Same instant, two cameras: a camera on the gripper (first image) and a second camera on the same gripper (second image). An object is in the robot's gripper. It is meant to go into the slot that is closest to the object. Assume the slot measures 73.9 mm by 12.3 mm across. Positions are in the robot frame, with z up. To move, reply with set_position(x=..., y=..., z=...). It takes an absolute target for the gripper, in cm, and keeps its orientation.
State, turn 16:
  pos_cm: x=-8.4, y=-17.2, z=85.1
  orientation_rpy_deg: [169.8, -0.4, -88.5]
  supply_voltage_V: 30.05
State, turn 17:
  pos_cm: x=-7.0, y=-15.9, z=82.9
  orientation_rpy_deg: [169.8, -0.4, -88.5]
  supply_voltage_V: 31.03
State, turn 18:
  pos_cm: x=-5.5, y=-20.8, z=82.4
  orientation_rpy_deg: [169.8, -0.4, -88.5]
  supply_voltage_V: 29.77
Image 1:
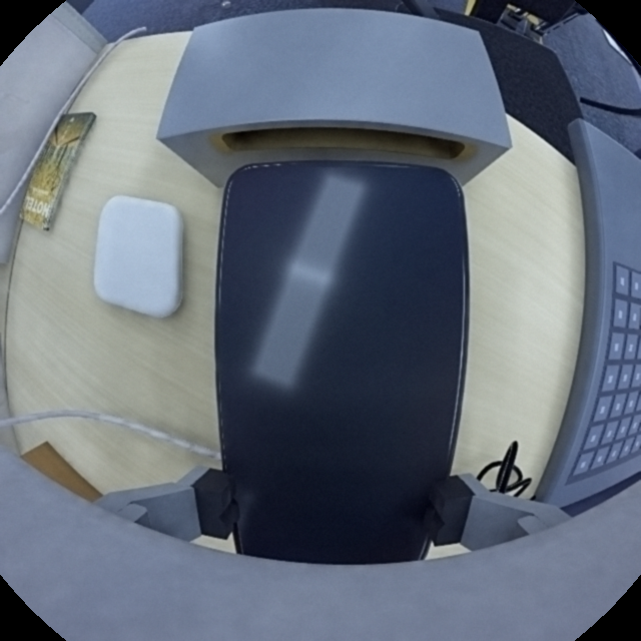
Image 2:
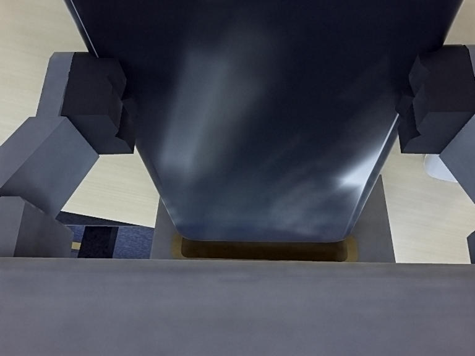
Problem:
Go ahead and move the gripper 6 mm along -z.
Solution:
set_position(x=-5.5, y=-20.8, z=81.8)
